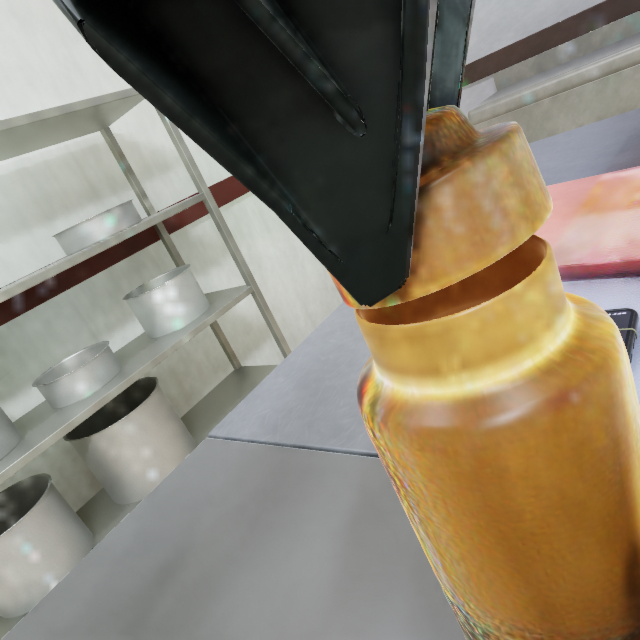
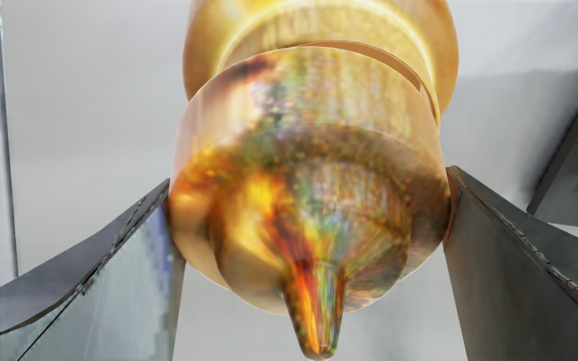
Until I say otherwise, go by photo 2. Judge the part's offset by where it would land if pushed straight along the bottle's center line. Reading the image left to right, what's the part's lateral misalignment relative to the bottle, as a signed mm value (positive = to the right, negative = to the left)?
-5 mm

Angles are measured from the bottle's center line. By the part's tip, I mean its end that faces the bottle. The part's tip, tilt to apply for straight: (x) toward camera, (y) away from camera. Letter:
y

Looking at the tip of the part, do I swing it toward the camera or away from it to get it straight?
Away
